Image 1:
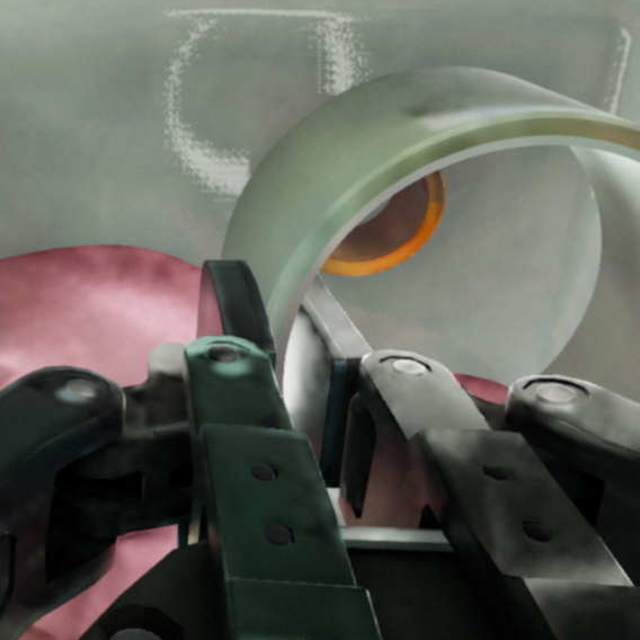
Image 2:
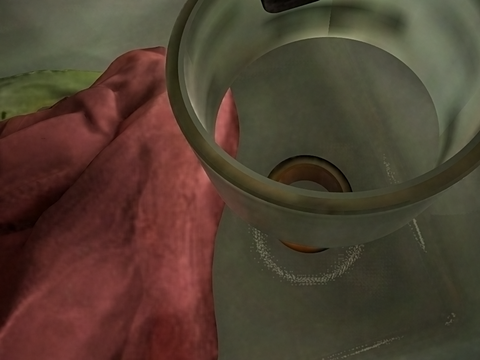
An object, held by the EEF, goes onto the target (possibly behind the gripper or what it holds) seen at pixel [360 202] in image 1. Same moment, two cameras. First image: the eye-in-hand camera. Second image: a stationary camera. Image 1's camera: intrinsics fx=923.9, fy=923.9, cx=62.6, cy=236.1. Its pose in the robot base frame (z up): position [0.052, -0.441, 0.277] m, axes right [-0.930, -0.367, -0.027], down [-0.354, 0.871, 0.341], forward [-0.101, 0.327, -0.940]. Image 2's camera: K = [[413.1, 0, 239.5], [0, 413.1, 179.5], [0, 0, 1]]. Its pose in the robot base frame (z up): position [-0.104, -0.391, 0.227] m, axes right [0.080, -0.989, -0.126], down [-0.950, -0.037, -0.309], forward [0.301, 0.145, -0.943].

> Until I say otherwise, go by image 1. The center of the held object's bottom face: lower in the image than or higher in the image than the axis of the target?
higher
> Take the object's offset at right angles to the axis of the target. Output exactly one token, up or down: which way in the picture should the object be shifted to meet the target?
down
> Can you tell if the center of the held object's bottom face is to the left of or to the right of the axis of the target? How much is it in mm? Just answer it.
left, 6.2 mm
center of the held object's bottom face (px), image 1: (419, 271)
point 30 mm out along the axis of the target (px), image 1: (393, 239)
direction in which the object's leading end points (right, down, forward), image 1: [0.03, -0.33, 0.94]
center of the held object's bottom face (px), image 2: (323, 127)
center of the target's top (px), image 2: (308, 198)
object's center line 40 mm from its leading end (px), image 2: (334, 59)
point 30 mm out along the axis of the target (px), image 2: (310, 179)
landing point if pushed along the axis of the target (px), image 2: (315, 183)
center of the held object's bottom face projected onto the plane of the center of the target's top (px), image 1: (340, 182)
